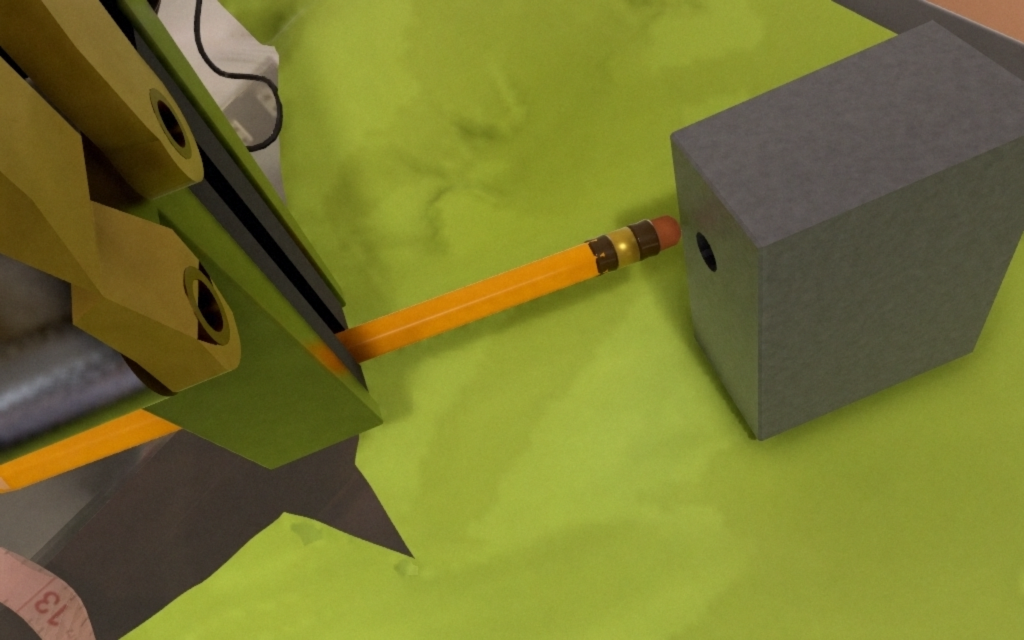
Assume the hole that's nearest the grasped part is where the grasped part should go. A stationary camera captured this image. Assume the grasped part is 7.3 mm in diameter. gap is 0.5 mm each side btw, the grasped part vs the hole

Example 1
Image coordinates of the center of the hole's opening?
(706, 252)
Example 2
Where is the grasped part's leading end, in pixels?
(677, 227)
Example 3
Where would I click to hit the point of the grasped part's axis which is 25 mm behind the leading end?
(556, 271)
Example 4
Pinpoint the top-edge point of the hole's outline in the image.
(697, 232)
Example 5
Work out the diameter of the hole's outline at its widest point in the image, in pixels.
43
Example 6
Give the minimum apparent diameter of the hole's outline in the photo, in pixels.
12
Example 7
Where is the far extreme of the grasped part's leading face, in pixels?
(672, 230)
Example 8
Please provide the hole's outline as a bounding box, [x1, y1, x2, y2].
[696, 232, 716, 272]
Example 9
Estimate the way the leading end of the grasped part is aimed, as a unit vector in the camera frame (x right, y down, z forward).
[0.93, -0.35, 0.10]
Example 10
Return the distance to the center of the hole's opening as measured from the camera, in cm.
14.3 cm
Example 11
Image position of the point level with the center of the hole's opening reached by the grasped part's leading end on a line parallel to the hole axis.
(691, 221)
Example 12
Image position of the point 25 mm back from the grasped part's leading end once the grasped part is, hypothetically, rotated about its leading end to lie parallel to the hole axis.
(557, 279)
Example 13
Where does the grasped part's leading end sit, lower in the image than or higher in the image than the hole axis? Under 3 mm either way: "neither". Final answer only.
Higher
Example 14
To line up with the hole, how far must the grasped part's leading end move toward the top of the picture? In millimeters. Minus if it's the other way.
-6.5
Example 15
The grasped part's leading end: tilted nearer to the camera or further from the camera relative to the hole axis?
Further
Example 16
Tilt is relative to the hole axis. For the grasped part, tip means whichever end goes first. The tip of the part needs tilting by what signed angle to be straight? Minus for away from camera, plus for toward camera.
+7°
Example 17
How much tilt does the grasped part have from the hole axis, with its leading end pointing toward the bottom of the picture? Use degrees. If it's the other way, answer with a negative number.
+3
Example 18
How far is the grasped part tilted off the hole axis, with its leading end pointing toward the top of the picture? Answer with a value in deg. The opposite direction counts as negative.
-3
